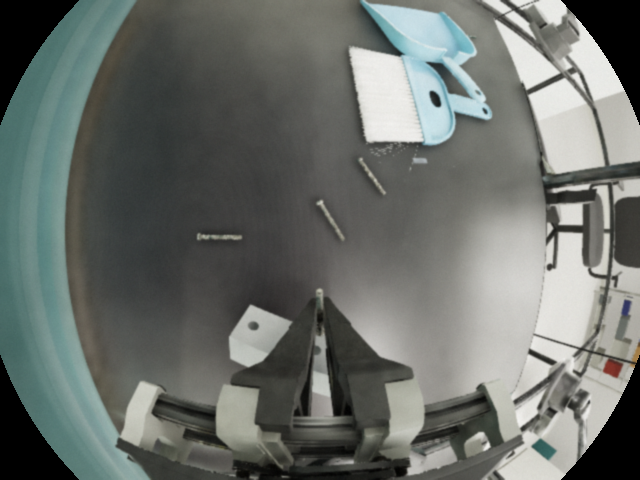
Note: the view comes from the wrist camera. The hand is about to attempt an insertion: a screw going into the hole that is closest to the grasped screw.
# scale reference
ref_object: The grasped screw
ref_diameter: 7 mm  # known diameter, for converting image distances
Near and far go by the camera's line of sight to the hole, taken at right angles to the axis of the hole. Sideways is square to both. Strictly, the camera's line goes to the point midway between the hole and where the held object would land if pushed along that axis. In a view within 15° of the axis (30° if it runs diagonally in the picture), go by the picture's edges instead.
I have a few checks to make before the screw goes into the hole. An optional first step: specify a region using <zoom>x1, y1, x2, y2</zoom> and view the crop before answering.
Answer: <zoom>270, 300, 370, 400</zoom>
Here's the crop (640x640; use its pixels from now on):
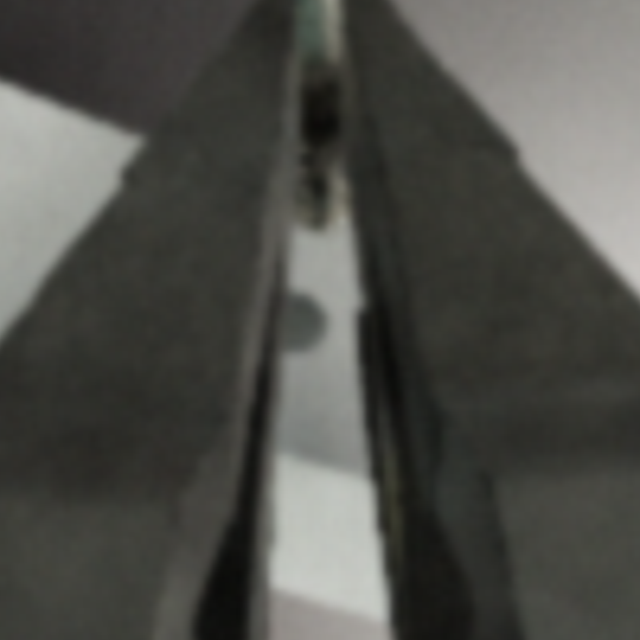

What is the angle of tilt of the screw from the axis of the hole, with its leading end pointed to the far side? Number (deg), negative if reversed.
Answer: 7

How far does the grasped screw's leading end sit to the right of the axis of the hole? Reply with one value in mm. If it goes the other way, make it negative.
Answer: -2.2

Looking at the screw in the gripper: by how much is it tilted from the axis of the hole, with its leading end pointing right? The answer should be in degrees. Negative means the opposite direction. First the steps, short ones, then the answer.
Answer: Leading end at (322, 214)
30 mm back along its center line: (318, 34)
If it were straight, that would be at (405, 32)
The difference has a component of 77.1 px left
At about 10.83 px/mm, that's 77.1 / 10.83 = 7.1 mm
Its back end leans asin(7.1 / 30) = 14° that way, so its leading end points right
Answer: 14

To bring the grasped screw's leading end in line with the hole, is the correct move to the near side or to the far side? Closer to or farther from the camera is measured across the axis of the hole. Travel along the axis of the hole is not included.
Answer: Near side

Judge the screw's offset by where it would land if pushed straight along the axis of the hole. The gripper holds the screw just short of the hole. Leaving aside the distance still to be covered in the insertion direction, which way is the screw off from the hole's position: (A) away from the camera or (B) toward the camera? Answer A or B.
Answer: A

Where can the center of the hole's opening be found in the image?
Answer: (293, 321)

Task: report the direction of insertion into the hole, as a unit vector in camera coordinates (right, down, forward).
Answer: [-0.25, 0.83, 0.50]

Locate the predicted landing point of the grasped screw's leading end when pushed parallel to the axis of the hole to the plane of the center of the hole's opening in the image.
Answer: (287, 288)

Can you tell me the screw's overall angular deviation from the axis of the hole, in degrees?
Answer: 15
